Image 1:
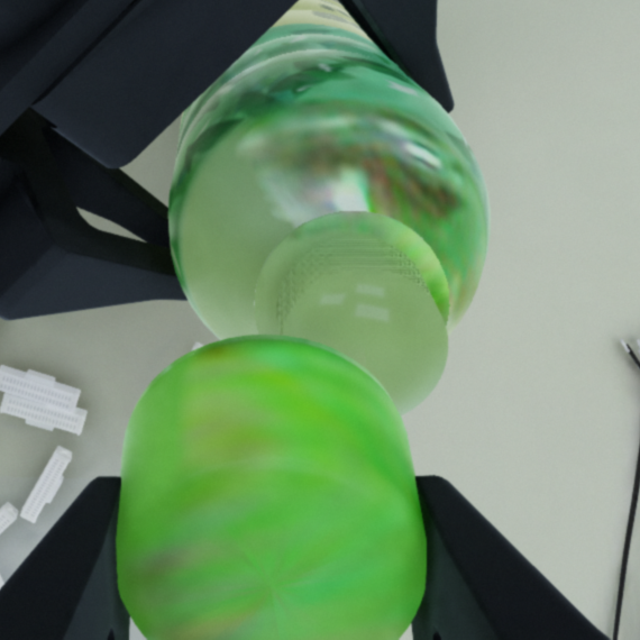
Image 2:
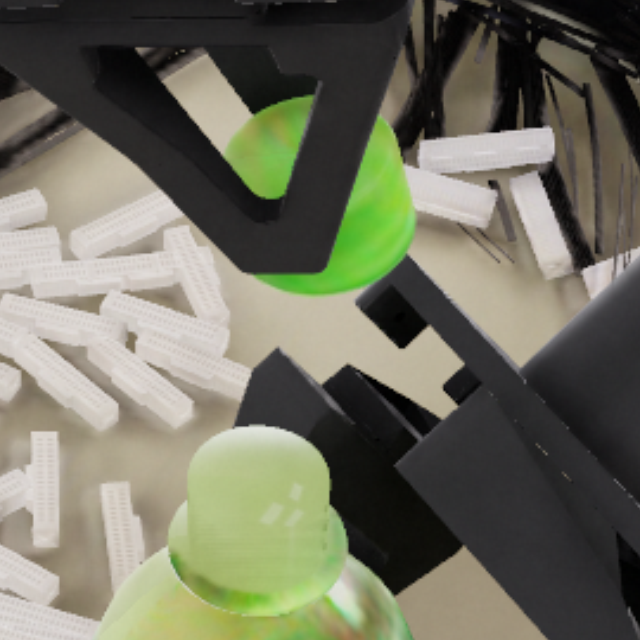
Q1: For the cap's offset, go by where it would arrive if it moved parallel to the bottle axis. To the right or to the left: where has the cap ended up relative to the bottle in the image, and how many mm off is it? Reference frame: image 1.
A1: To the left, 14 mm
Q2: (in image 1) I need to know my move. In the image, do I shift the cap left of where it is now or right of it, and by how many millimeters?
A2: Right of it, 14 mm
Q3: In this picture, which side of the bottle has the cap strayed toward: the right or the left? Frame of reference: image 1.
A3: It has strayed toward the left.
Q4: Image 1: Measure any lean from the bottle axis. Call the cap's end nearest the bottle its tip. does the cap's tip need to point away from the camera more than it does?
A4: yes
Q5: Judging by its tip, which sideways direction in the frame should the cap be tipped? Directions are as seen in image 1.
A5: Left
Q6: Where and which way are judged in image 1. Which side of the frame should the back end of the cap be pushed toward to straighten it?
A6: Right
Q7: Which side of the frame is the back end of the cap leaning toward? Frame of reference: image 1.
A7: Left
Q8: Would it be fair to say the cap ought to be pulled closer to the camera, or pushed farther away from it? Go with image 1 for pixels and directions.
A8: pushed
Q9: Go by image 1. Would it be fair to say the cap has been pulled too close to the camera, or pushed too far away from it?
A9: pulled
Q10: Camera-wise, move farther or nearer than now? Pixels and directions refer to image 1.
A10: Farther
